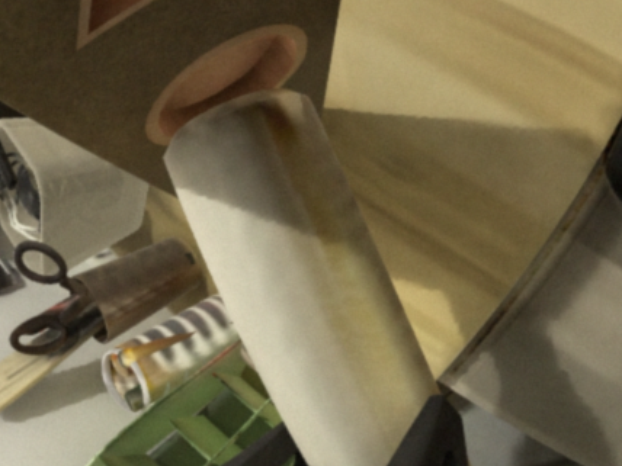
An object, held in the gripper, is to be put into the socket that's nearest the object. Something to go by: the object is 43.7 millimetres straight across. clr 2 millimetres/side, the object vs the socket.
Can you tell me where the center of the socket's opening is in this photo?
(230, 89)

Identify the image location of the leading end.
(232, 118)

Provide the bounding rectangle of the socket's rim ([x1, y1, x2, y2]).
[158, 35, 296, 138]

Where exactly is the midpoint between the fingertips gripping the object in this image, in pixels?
(376, 411)

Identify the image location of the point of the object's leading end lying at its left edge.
(169, 146)

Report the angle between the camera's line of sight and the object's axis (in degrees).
76

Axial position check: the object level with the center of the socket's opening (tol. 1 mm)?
No

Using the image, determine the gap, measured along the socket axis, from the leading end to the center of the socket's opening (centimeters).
1.0

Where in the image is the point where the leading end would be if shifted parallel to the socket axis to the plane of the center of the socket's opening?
(215, 91)

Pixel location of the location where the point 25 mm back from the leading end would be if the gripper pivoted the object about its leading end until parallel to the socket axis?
(282, 192)

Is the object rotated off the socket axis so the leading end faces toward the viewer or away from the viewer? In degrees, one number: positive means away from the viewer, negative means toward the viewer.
-5

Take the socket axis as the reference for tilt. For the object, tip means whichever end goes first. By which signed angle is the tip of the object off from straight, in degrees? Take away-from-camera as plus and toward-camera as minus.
-5°

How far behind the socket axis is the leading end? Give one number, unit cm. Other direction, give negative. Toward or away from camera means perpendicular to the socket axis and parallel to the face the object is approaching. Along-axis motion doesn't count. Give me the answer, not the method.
-0.6

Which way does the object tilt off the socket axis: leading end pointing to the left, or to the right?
Right

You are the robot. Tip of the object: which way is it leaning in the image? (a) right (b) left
a

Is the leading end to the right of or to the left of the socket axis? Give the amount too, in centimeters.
0.4 cm left

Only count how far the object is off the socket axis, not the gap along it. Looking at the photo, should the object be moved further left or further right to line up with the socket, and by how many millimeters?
Further right, 4 mm

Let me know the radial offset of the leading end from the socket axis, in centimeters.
0.7
